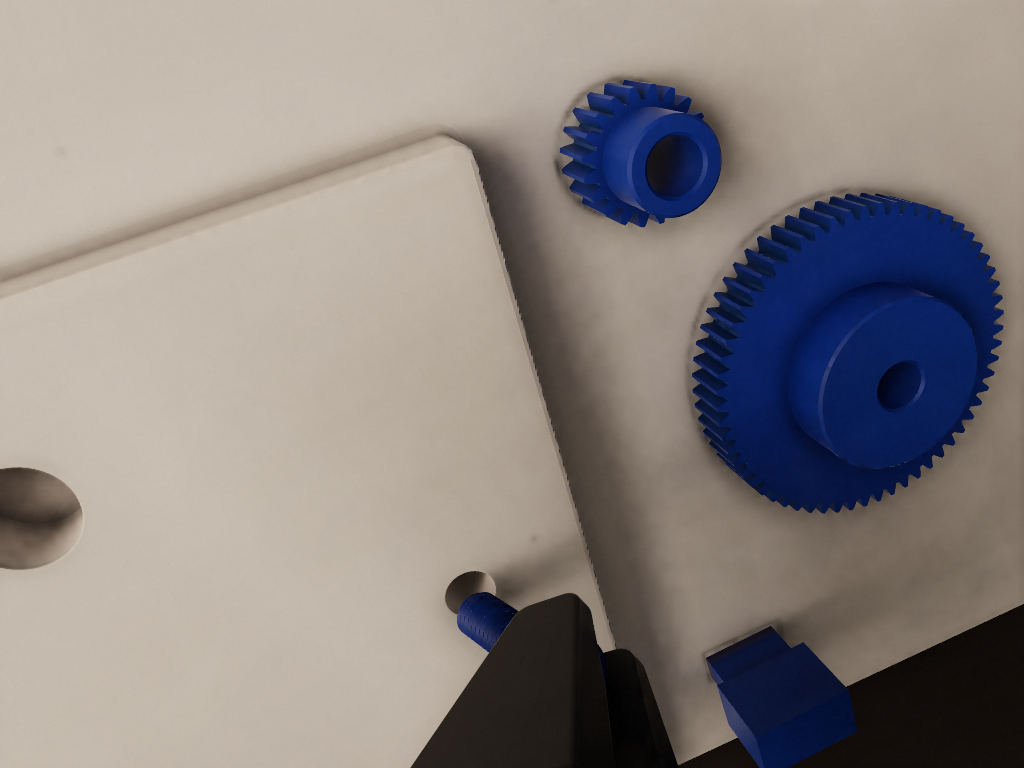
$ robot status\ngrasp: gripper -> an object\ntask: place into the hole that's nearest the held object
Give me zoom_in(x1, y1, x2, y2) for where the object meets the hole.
zoom_in(420, 560, 530, 670)
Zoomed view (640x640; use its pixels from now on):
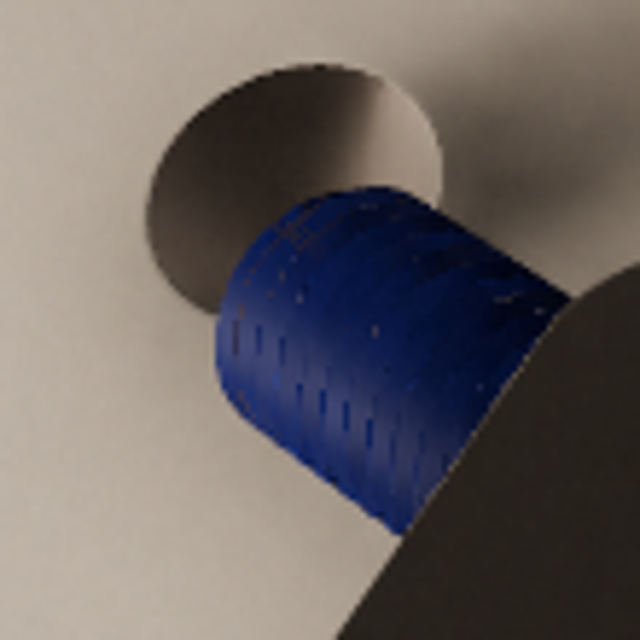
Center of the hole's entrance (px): [296, 198]
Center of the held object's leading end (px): [335, 311]
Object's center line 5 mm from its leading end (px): [421, 372]
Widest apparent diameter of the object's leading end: 283 px
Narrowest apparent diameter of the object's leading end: 221 px
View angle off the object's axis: 37°
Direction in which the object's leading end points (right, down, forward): [-0.53, -0.14, 0.84]
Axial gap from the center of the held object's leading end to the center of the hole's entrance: 5.1 mm
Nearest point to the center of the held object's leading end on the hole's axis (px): [338, 294]
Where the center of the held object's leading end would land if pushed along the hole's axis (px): [293, 215]
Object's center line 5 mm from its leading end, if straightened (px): [379, 411]

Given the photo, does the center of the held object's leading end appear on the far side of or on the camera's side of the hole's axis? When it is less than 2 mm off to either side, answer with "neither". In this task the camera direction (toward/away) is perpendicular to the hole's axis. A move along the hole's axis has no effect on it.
neither

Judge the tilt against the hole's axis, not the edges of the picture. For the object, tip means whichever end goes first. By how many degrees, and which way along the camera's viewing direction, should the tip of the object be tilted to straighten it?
5° toward the camera

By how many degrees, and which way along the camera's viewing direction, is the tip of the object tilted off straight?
5° away from the camera

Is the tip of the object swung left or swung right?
It's swung left.

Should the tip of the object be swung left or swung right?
It should be swung right.

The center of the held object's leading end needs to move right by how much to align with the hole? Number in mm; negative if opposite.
0.3
